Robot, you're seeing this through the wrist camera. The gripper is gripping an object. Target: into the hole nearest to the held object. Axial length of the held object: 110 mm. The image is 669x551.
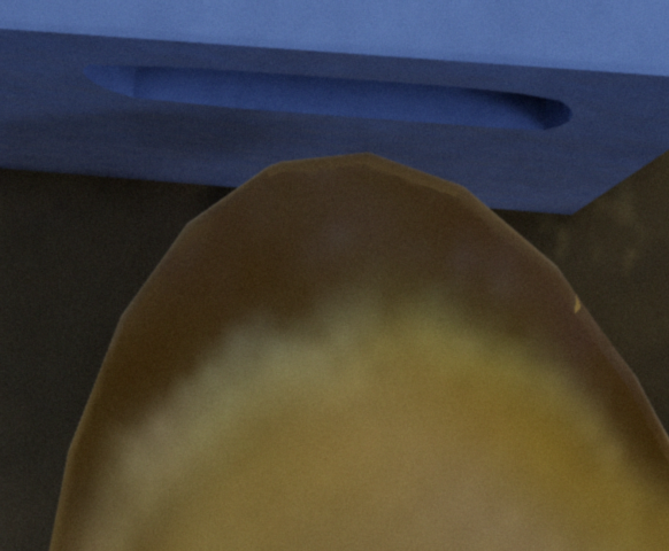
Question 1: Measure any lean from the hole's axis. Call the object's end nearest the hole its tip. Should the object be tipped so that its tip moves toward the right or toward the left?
Its tip should move toward the right.
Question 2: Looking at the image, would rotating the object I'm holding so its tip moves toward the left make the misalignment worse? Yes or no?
Yes
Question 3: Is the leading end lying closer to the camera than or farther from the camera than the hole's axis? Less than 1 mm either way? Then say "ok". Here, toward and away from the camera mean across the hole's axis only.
Closer
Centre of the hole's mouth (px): [327, 97]
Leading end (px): [323, 157]
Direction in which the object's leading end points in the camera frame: [-0.10, -0.99, 0.03]
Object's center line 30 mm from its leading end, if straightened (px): [292, 492]
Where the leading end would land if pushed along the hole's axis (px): [330, 90]
